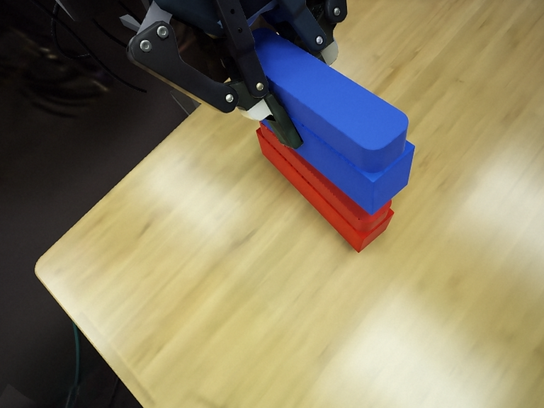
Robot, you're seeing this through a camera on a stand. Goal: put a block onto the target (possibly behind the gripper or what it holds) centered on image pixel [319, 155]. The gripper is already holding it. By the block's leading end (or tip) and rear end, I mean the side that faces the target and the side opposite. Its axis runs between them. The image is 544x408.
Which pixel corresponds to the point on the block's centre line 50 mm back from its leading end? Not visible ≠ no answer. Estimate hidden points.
x=310, y=89
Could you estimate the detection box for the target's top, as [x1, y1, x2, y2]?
[253, 95, 397, 228]
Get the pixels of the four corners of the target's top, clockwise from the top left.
x=253, y=116, x=281, y=95, x=397, y=201, x=366, y=228
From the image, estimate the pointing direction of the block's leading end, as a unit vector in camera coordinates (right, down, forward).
[0.21, 0.48, 0.85]
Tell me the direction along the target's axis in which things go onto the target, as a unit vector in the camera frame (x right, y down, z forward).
[0.12, 0.38, 0.92]
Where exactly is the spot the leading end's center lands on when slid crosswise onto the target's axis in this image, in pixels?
x=319, y=143
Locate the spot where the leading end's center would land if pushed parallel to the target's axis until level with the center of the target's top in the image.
x=319, y=155
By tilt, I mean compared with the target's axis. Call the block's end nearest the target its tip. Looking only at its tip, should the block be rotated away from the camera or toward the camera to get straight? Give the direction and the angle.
Away from the camera, 6.3°
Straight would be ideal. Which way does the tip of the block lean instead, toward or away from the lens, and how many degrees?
Toward the lens, 6.3°
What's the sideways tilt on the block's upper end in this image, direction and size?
Left, 5.4°
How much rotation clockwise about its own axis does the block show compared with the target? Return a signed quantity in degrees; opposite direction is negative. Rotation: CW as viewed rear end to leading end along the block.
-0.8
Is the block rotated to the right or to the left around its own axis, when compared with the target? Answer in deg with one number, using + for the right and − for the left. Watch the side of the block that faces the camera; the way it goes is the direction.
+0.8
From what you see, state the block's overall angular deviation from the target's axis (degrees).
8.3°
